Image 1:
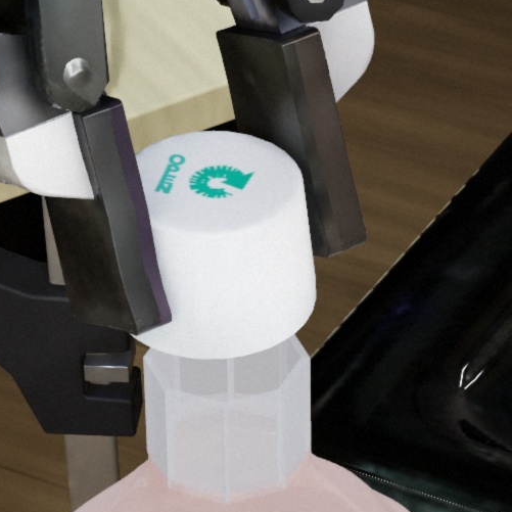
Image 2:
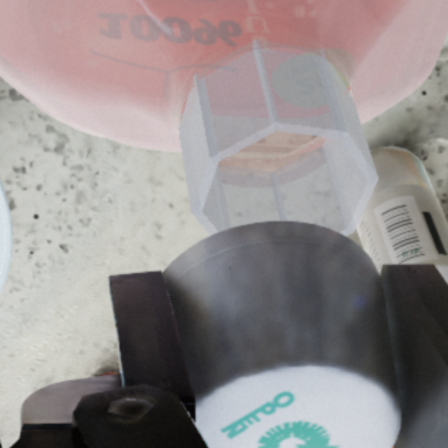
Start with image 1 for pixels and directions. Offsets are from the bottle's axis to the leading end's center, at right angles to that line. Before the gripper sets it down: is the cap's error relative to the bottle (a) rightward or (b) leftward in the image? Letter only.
b

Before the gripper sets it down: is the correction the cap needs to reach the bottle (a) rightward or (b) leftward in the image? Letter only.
a

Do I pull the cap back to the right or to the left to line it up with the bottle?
right

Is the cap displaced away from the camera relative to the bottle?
No

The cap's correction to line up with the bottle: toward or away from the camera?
Away

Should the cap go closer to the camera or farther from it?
Farther
